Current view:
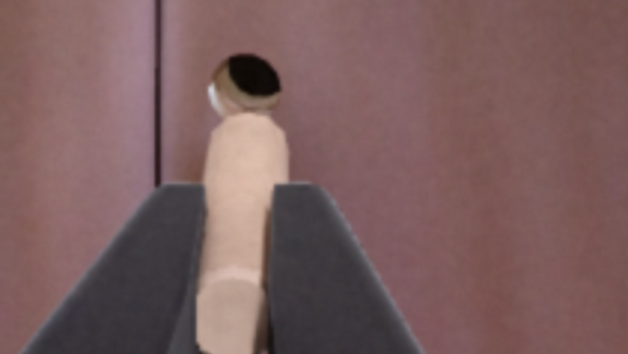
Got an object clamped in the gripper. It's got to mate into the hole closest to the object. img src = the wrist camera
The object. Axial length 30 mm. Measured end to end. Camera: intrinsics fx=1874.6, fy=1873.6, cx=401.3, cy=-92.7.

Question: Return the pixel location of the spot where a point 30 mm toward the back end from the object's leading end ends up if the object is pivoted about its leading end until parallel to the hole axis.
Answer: (190,258)
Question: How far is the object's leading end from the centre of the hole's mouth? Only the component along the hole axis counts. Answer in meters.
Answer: Can't tell exactly from nearly end-on: probably 0.0050 to 0.0210 m. A side view would help.
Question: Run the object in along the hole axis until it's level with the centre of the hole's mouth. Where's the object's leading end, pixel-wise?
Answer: (262,120)
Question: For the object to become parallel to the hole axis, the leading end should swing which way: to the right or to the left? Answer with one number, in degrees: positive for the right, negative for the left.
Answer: 4
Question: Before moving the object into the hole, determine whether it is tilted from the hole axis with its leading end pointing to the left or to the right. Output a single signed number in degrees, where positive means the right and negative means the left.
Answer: -4
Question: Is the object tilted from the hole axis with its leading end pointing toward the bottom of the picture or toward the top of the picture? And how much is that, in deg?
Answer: up, 6°
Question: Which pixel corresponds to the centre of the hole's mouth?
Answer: (244,89)
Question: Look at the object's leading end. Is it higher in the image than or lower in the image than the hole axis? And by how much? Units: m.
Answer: lower, 0.0024 m
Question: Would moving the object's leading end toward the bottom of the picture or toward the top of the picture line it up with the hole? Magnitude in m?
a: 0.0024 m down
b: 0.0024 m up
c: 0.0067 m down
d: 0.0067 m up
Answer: b
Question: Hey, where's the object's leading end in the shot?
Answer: (248,148)
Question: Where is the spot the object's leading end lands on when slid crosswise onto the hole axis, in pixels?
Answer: (229,114)
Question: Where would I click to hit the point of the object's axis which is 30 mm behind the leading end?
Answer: (232,319)
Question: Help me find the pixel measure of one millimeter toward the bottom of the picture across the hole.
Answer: 13.2
